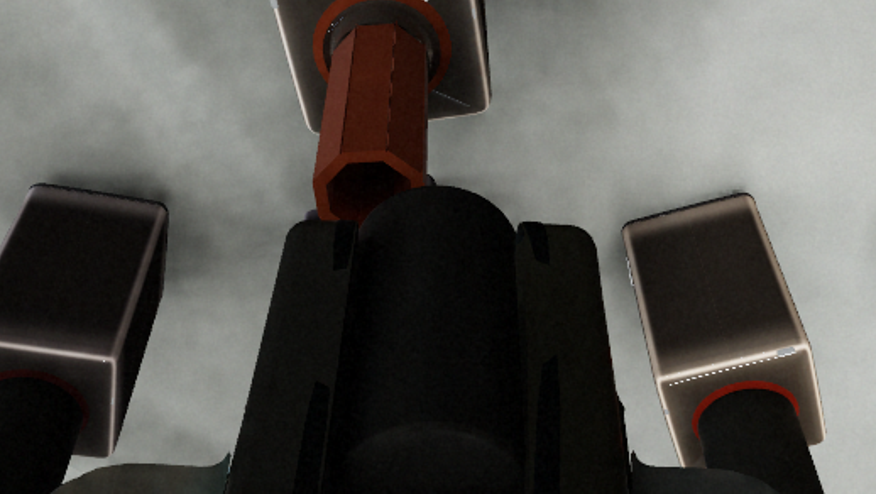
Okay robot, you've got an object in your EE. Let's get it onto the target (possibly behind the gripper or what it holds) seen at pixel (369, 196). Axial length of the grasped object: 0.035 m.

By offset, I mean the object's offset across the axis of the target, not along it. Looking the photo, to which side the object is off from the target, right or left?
Right

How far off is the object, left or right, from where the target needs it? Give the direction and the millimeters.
7.3 mm right

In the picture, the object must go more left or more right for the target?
More left

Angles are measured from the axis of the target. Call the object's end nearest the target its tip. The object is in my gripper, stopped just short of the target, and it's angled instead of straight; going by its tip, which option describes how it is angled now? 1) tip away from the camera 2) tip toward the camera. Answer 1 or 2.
1

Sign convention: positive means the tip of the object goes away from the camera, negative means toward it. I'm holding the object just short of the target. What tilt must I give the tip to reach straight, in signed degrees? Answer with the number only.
-7

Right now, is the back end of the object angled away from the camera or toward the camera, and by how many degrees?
Toward the camera, 7 degrees
